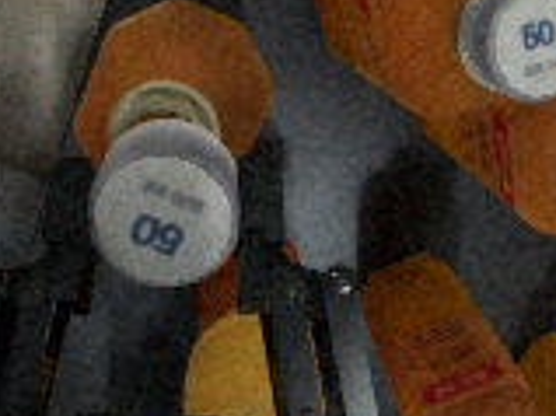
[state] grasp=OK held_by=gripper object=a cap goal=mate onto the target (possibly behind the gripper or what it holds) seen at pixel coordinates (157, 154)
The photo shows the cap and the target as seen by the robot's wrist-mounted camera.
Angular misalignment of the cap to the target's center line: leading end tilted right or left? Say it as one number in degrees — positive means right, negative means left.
-1.4
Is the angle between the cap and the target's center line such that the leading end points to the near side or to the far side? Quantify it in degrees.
1.4° to the near side
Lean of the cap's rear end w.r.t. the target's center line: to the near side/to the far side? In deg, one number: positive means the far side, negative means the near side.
1.4
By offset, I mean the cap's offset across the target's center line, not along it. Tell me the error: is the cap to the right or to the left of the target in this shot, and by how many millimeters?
To the right, 5 millimeters
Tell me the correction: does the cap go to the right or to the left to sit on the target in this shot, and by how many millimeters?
To the left, 5 millimeters
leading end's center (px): (168, 186)
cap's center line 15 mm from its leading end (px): (164, 211)
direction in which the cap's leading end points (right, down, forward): [0.09, -0.34, 0.93]
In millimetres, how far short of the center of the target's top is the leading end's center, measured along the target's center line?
Hard to tell from this far: probably 18 to 36 mm. A closer look would settle it.
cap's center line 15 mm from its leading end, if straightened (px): (163, 209)
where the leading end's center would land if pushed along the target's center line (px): (175, 158)
